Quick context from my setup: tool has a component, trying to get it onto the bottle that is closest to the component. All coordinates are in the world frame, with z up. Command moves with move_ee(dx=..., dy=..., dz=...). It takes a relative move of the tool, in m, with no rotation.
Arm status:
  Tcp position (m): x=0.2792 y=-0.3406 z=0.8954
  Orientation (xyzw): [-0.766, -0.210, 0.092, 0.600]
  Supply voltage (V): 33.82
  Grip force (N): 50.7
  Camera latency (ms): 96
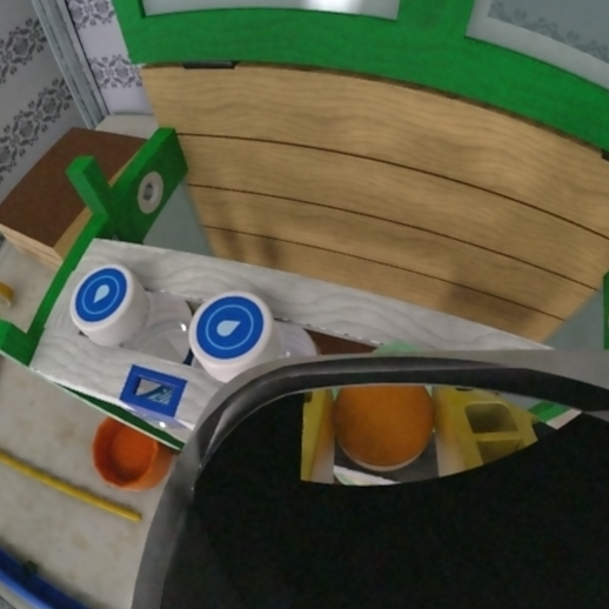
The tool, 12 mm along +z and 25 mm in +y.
move_ee(dx=0.0000, dy=0.0250, dz=0.0120)
